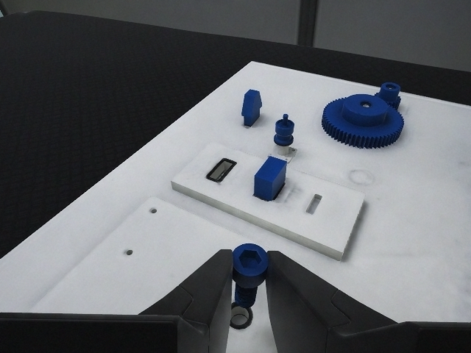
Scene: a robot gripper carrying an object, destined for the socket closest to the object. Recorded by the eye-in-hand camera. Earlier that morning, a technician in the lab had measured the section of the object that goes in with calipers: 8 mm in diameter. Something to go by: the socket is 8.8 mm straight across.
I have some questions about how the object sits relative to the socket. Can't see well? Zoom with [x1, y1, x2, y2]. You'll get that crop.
[190, 210, 330, 350]
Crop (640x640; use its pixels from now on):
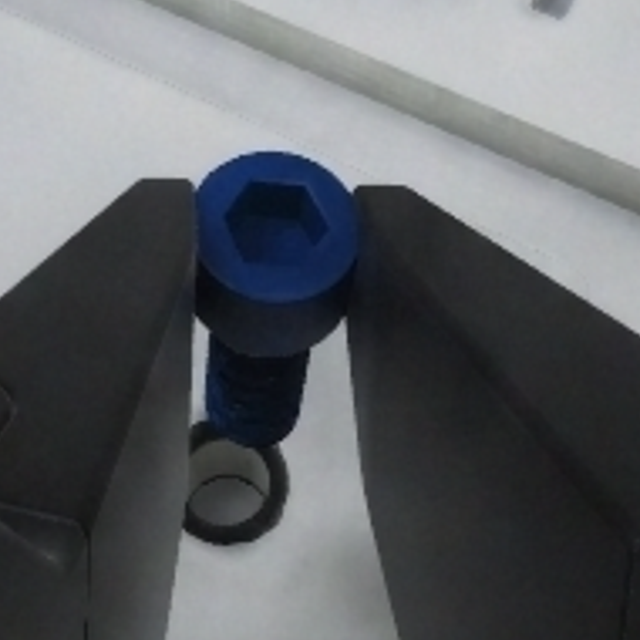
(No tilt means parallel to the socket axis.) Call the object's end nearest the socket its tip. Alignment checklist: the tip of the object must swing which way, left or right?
right
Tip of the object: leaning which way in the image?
Left
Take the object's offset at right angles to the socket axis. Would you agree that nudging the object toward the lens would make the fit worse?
Yes
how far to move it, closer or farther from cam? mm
farther, 4.9 mm
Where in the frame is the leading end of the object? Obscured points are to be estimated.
(251, 404)
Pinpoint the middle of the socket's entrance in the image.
(225, 479)
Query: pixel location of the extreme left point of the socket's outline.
(180, 481)
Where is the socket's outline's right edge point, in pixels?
(270, 478)
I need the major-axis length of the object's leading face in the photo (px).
97
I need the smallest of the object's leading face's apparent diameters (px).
91
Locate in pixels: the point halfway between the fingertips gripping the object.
(250, 251)
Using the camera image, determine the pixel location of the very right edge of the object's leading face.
(299, 403)
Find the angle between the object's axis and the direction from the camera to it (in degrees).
26
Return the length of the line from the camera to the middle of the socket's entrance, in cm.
15.7 cm
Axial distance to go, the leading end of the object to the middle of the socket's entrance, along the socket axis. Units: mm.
25.5 mm
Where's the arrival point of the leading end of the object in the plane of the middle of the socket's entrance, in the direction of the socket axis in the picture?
(255, 529)
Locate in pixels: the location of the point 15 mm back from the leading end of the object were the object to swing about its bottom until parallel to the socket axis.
(249, 312)
